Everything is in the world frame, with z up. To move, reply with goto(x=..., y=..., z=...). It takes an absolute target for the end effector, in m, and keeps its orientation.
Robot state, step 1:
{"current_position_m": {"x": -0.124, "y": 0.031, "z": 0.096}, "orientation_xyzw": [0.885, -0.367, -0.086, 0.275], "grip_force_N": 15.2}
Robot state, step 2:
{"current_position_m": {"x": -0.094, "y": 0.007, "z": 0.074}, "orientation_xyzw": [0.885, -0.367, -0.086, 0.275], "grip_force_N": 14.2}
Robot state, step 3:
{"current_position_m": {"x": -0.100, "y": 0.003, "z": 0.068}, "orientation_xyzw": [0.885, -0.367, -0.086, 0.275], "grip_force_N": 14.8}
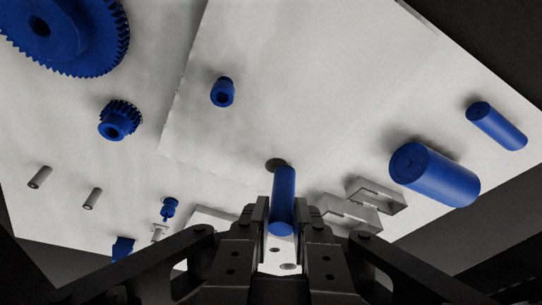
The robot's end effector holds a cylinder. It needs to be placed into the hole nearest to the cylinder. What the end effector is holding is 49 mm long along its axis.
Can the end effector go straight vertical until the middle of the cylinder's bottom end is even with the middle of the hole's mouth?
goto(x=-0.100, y=0.003, z=0.065)

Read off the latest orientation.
[0.885, -0.367, -0.086, 0.275]
